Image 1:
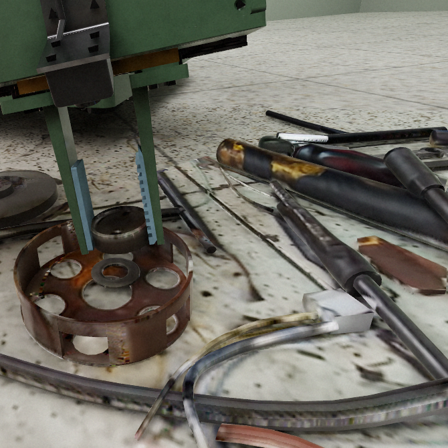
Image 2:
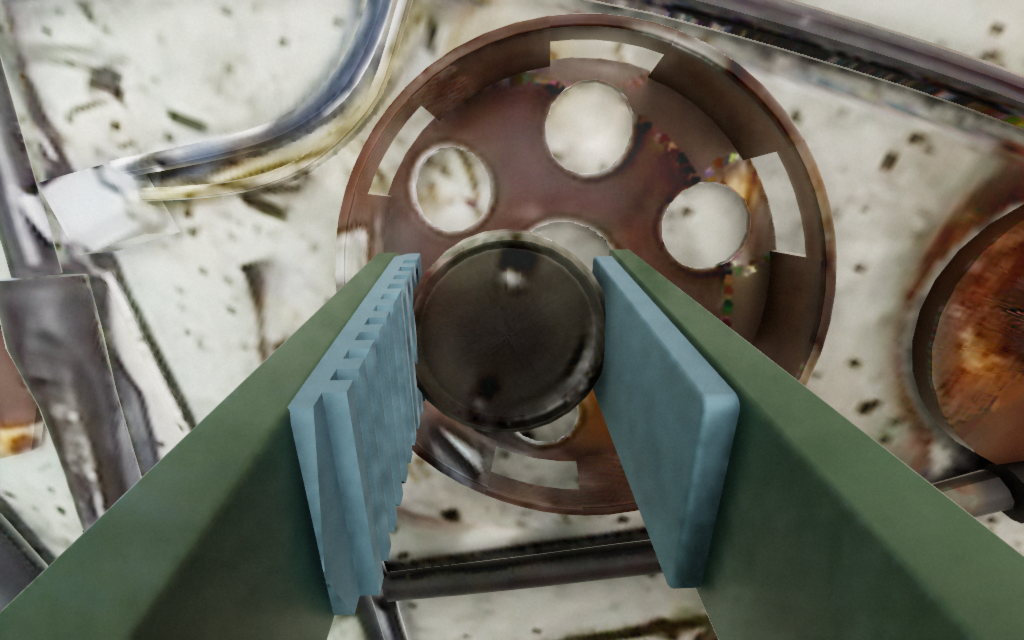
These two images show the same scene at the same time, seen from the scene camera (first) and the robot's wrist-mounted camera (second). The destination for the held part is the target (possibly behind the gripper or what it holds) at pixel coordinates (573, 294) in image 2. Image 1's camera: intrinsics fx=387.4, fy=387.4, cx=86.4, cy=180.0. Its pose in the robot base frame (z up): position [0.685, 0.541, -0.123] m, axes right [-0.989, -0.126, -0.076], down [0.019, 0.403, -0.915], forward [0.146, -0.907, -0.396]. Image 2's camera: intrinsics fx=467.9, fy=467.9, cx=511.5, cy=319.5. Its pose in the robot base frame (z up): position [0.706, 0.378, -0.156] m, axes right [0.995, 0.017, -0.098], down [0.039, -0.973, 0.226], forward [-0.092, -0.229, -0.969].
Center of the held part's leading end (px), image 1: [122, 237]
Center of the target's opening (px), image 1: [101, 259]
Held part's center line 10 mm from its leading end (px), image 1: [119, 221]
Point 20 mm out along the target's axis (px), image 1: [99, 228]
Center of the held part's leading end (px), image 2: [505, 321]
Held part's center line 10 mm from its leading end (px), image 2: [506, 337]
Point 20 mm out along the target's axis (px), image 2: [576, 316]
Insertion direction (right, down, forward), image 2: [0.10, -0.23, 0.97]
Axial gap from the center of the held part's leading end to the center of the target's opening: 12 mm
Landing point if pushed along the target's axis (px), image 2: [512, 307]
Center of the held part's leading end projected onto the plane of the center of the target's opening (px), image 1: [123, 256]

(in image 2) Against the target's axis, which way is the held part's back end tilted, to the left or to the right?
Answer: Right

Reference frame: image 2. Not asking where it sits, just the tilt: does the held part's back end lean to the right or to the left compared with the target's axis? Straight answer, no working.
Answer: Right

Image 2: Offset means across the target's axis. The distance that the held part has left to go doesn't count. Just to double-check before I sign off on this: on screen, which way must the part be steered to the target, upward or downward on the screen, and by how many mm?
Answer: Upward, 3 mm

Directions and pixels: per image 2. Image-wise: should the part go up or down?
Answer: Up
